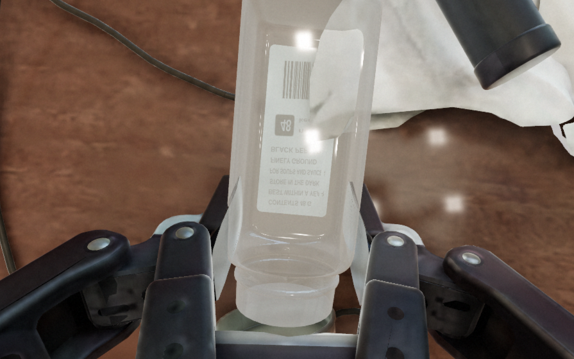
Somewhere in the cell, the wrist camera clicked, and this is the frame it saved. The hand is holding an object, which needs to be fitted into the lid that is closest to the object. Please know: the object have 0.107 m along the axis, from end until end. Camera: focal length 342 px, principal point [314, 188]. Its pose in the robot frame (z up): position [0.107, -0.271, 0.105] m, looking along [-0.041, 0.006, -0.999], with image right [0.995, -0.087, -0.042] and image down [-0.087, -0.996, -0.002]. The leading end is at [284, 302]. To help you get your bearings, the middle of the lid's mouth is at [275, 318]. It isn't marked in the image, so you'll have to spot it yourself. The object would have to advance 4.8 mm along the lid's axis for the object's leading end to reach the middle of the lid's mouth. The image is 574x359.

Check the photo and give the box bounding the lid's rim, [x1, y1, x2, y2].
[216, 299, 331, 344]
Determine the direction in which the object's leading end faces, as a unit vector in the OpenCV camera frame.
[-0.10, 0.99, 0.11]
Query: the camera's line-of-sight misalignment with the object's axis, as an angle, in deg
65°
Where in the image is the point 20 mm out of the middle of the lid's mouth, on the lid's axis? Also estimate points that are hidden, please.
[270, 265]
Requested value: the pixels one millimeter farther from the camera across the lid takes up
1.0
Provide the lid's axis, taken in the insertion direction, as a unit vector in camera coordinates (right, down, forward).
[0.09, 1.00, 0.00]
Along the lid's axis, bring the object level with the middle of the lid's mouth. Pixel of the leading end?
[285, 315]
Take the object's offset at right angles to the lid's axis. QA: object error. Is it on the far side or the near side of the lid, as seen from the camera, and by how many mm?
Far side, 1.9 mm
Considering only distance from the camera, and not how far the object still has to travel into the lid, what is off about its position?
It is too far from the camera
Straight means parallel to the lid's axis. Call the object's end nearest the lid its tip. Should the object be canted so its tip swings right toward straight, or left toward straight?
Right
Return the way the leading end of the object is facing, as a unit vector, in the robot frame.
[-0.19, -0.98, -0.10]
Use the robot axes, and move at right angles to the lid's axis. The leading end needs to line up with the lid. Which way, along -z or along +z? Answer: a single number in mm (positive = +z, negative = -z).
+2.6
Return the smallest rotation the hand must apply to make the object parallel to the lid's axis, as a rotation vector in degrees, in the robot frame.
[-5, 0, 11]
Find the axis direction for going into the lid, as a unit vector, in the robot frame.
[0.00, -1.00, -0.01]
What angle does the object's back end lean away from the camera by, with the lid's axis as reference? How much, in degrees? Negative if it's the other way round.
-7
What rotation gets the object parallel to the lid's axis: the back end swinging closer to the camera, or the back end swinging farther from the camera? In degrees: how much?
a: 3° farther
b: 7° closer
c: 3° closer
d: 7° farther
d
